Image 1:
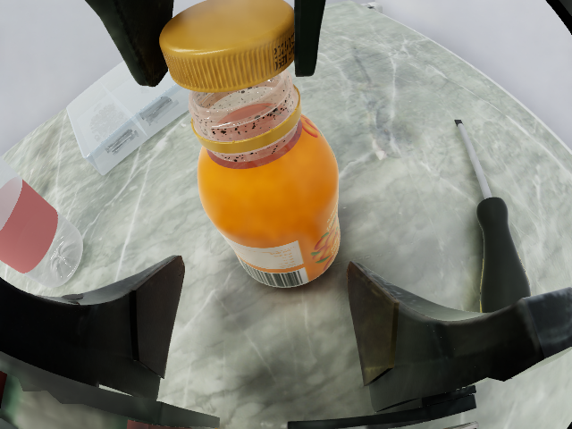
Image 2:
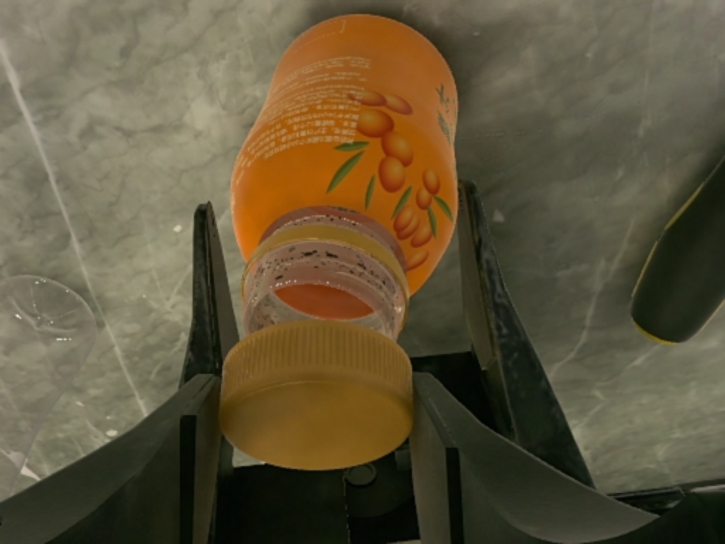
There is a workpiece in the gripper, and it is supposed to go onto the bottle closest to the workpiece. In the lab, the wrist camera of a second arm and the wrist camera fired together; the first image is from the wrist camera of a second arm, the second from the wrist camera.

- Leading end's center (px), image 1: (232, 51)
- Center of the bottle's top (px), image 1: (236, 80)
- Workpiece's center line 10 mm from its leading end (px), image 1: (226, 24)
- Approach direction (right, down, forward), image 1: [0.16, 0.54, 0.83]
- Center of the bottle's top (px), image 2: (317, 335)
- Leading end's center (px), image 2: (317, 375)
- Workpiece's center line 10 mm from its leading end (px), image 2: (317, 417)
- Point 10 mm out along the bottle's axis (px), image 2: (310, 369)
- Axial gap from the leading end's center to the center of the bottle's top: 11.2 mm
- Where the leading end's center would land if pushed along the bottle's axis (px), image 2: (325, 337)
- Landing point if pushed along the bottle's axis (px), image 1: (241, 80)

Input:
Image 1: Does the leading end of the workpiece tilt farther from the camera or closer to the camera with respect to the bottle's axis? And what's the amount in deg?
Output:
9° farther

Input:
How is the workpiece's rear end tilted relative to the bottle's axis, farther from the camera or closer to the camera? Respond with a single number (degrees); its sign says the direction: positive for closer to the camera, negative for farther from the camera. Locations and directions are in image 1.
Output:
9

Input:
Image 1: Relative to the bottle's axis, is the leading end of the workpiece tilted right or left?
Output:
Left

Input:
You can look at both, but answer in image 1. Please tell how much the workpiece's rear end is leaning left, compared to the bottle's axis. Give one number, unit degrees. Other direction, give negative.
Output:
-4

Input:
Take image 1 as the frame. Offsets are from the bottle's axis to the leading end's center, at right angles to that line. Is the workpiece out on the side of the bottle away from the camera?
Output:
No

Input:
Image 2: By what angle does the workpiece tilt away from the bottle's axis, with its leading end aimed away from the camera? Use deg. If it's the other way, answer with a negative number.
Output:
-6

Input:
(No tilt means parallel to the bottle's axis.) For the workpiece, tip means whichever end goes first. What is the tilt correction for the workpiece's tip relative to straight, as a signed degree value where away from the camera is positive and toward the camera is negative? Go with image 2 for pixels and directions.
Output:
+6°
